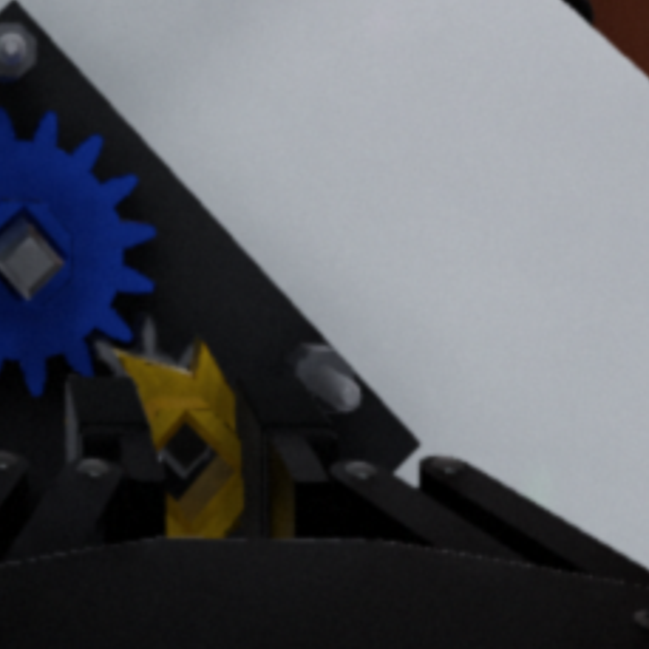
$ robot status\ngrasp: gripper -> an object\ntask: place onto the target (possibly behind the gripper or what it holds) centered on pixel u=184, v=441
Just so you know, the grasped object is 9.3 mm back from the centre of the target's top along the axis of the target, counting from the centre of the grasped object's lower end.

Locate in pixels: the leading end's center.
(173, 451)

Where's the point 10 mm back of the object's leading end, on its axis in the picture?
(184, 467)

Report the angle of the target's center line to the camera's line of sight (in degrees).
14

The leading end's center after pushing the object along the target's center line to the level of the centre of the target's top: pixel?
(163, 438)

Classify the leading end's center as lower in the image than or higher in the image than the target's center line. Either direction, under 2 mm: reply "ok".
ok

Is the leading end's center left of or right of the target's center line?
Left

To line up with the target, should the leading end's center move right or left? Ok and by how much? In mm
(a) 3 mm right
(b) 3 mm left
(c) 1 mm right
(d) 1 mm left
a

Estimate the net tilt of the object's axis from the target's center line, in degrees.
0
